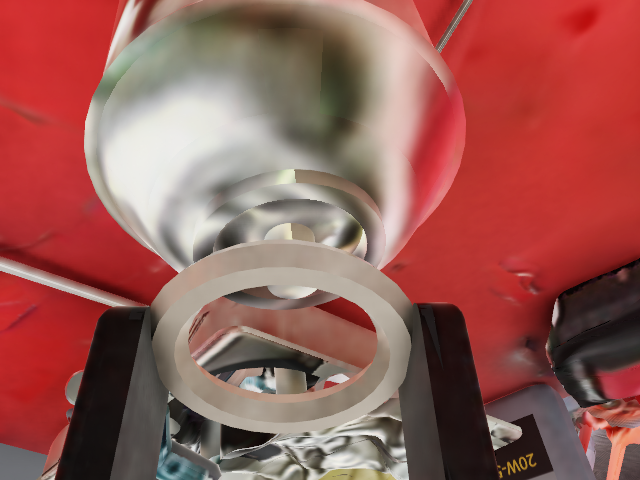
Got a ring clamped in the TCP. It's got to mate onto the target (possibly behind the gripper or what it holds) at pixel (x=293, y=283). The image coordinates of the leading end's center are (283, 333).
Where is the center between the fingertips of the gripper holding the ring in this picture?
(284, 333)

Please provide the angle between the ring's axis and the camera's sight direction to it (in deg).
49°

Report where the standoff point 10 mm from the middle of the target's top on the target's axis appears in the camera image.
(300, 340)

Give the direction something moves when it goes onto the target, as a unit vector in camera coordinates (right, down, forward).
[-0.11, -0.75, 0.66]

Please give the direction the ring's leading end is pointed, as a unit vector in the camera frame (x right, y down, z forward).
[-0.02, -0.64, 0.77]

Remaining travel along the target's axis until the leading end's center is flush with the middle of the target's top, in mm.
3.5 mm

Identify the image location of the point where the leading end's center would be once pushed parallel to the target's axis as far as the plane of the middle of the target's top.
(282, 314)

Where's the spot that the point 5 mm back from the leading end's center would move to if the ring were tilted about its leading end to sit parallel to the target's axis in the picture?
(286, 361)

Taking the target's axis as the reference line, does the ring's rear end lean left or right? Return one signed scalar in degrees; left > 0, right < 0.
5

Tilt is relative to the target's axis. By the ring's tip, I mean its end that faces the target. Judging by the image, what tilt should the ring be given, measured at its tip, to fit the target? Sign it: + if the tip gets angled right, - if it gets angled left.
-5°

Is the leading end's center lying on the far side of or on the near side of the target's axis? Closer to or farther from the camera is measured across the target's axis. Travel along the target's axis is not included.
far side

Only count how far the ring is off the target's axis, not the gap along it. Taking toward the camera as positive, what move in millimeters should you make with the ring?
7.9 mm

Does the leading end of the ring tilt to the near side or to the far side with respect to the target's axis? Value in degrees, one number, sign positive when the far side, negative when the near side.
9

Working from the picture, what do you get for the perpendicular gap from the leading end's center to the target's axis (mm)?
8.2 mm
